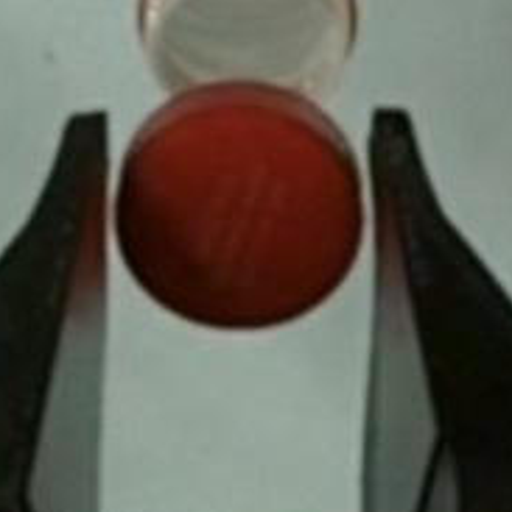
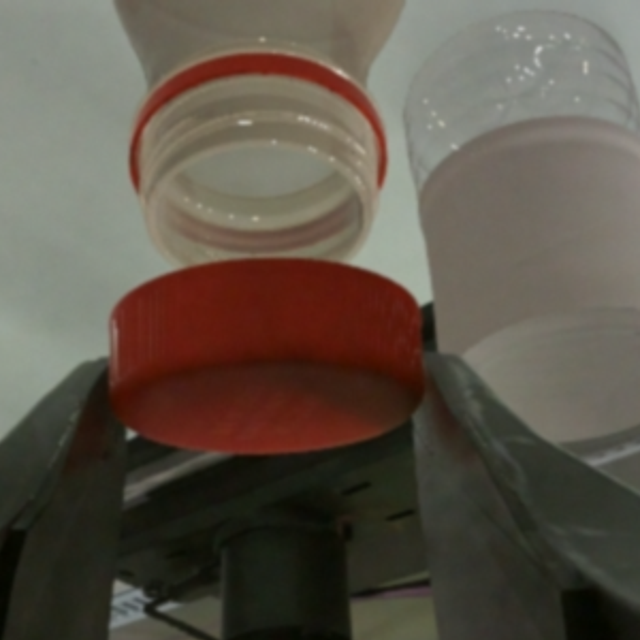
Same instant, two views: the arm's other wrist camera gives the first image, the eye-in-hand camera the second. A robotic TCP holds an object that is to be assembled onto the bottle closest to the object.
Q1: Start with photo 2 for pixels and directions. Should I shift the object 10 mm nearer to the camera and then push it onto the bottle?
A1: No. That move goes the wrong way. Swing the object's back end 13° nearer to the camera, pivoting on its leading end. Move the object 10 mm further from the camera. Then push it straight on.
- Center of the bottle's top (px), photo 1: (246, 54)
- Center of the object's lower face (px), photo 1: (239, 194)
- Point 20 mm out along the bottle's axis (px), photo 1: (245, 121)
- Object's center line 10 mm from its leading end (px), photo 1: (238, 222)
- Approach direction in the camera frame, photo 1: [0.02, -0.63, 0.78]
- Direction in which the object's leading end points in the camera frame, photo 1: [0.03, -0.43, 0.90]
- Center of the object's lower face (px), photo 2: (265, 325)
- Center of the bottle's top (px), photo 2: (259, 223)
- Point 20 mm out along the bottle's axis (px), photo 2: (261, 331)
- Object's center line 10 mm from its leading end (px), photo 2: (267, 398)
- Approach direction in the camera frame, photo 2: [-0.02, -0.84, 0.55]
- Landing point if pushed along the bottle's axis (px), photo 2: (262, 176)
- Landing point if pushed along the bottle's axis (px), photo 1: (241, 102)
